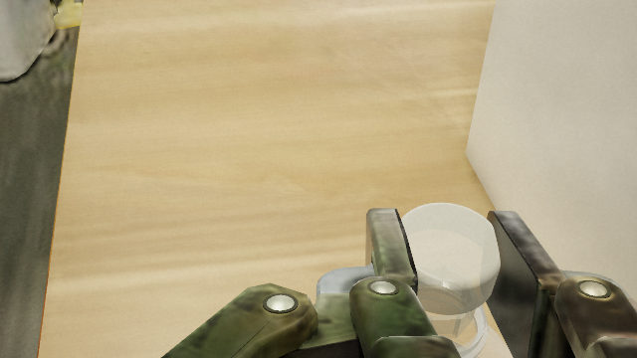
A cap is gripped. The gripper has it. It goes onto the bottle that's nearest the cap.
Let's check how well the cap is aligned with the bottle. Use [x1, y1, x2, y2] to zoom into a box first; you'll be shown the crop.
[380, 178, 560, 358]
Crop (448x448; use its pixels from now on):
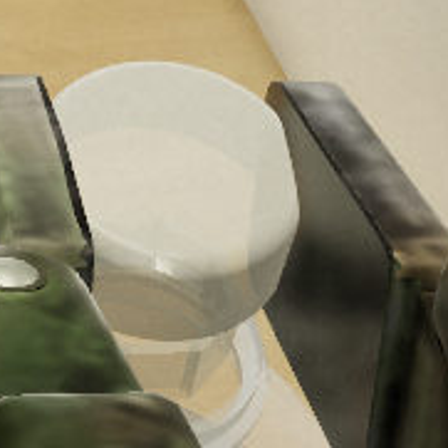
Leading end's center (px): [152, 229]
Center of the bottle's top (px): [144, 280]
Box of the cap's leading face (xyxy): [21, 128, 286, 341]
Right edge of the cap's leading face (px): [285, 260]
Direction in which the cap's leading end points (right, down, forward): [-0.02, 0.70, 0.72]
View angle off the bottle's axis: 42 degrees
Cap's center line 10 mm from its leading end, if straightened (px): [167, 156]
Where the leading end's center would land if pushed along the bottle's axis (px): [134, 321]
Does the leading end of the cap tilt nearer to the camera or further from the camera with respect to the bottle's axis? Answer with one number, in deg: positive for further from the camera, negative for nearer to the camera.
5
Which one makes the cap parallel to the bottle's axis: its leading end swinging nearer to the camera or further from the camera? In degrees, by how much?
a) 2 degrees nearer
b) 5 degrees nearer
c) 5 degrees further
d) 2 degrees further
b
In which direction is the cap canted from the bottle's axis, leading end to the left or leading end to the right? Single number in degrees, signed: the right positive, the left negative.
-1
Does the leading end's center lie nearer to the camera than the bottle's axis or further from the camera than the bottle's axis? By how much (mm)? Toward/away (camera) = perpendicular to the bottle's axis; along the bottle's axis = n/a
6 mm nearer
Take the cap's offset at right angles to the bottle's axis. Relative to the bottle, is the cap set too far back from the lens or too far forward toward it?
Too far forward toward the lens, 6 mm.
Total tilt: 5 degrees
